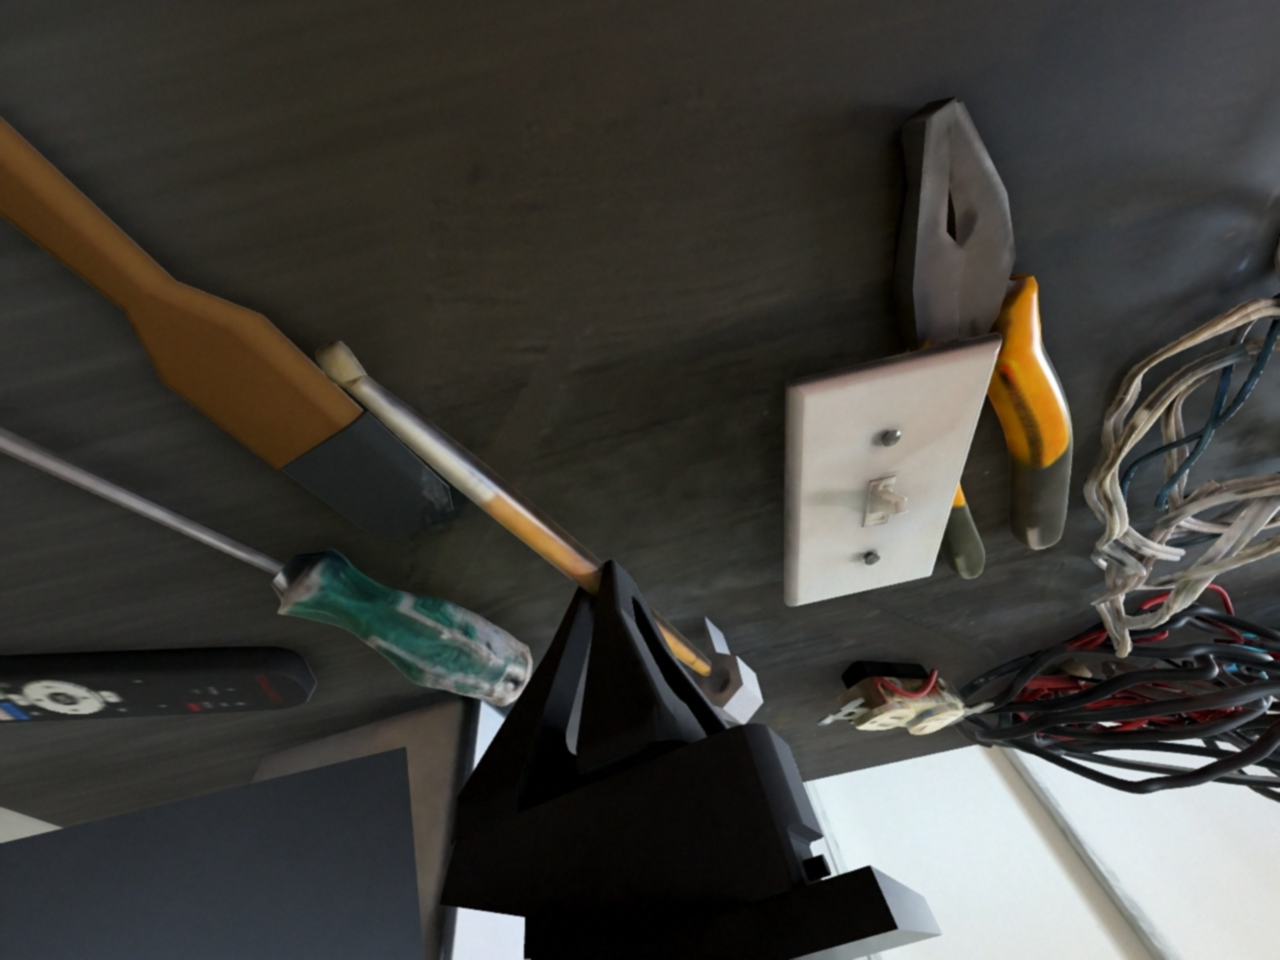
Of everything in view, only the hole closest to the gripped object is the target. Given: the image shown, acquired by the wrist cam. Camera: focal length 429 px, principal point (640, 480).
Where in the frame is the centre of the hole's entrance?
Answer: (716, 678)
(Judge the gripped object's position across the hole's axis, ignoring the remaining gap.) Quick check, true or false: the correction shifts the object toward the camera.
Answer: True
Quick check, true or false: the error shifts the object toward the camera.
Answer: False
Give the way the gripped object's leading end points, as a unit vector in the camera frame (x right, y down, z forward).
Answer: [0.50, 0.60, 0.62]
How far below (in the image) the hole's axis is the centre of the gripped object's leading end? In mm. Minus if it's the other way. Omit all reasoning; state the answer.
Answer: -0.4
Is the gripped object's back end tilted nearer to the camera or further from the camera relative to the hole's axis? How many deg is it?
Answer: nearer, 7 degrees
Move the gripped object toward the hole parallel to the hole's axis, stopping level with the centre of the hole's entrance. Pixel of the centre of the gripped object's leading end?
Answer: (709, 670)
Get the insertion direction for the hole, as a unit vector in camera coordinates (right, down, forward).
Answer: [0.56, 0.64, 0.53]
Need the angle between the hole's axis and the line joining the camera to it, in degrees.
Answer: 34 degrees
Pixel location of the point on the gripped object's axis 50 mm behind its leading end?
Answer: (660, 630)
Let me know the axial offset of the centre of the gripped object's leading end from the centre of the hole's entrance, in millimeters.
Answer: 1.9 mm
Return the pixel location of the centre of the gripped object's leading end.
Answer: (707, 669)
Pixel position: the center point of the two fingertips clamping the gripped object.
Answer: (605, 578)
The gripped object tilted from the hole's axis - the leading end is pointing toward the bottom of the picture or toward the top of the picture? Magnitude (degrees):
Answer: up, 1 degree
